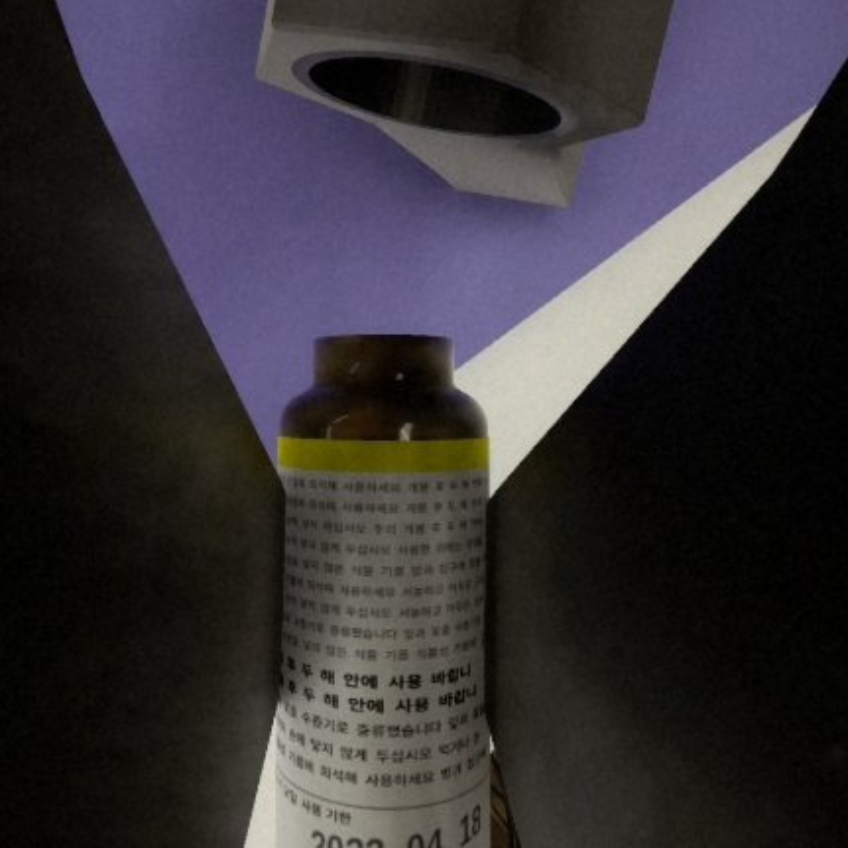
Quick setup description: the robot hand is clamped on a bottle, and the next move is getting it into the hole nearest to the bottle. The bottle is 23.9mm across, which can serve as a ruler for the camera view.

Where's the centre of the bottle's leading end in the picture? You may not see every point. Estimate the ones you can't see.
[383, 340]
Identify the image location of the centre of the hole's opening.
[433, 100]
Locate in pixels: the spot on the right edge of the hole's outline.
[558, 125]
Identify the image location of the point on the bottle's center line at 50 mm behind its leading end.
[382, 784]
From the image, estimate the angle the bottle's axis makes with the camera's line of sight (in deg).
85°
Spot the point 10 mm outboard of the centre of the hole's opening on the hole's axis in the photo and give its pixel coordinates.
[414, 189]
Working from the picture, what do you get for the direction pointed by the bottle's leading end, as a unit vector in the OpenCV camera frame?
[0.00, -1.00, 0.03]
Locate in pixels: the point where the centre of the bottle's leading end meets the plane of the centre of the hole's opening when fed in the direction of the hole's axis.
[434, 94]
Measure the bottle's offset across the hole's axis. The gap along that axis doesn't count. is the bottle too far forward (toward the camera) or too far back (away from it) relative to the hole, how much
too far forward, 3 mm
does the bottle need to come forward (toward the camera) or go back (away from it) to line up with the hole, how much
back, 3 mm
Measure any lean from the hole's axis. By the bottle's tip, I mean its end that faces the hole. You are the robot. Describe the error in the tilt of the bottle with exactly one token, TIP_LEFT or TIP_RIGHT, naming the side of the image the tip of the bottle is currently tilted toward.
TIP_LEFT
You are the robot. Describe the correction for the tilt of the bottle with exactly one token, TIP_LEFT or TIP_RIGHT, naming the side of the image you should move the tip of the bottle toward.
TIP_RIGHT
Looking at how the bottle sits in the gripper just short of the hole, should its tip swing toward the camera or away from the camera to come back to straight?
Its tip should swing 9° toward the camera.
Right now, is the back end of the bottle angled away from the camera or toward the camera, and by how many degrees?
Toward the camera, 9 degrees
